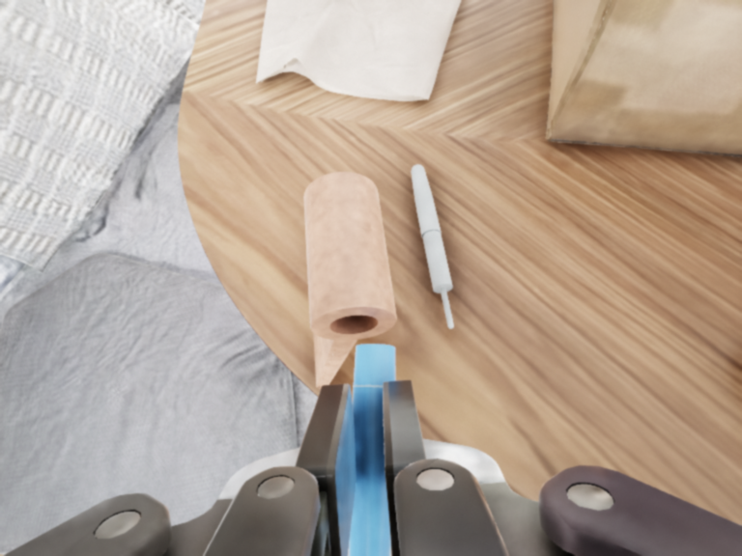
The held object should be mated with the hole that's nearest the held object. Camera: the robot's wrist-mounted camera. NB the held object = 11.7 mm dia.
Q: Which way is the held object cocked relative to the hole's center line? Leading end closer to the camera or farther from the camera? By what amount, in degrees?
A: Closer, 12 degrees
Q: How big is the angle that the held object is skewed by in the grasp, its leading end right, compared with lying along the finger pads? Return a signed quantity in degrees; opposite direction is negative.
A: 5
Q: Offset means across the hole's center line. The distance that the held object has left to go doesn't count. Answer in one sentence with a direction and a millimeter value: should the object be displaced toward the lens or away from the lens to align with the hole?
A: It should be displaced 3.0 mm away from the lens.
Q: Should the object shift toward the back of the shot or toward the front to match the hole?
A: Toward the back
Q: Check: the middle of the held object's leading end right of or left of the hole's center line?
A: Right
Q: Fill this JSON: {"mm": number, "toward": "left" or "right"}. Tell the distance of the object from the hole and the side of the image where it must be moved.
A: {"mm": 5.1, "toward": "left"}
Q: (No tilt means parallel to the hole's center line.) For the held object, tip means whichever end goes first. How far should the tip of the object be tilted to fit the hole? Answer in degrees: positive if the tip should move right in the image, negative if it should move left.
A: -8°
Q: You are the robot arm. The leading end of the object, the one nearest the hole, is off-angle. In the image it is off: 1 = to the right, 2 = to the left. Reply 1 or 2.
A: 1
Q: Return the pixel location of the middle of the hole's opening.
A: (354, 325)
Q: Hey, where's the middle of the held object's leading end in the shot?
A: (375, 346)
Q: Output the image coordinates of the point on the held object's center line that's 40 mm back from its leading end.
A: (371, 517)
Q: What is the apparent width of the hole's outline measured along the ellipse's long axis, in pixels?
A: 49 px
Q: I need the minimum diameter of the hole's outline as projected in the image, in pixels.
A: 18 px
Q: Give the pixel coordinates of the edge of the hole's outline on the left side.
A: (329, 327)
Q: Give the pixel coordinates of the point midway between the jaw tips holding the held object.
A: (370, 422)
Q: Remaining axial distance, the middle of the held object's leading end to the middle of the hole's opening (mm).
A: 7.8 mm
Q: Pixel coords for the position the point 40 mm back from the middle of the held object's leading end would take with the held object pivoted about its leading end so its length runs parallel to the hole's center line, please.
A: (396, 520)
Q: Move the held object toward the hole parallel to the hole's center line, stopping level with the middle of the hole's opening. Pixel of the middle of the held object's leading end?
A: (372, 318)
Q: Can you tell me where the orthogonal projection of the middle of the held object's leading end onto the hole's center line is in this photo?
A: (356, 352)
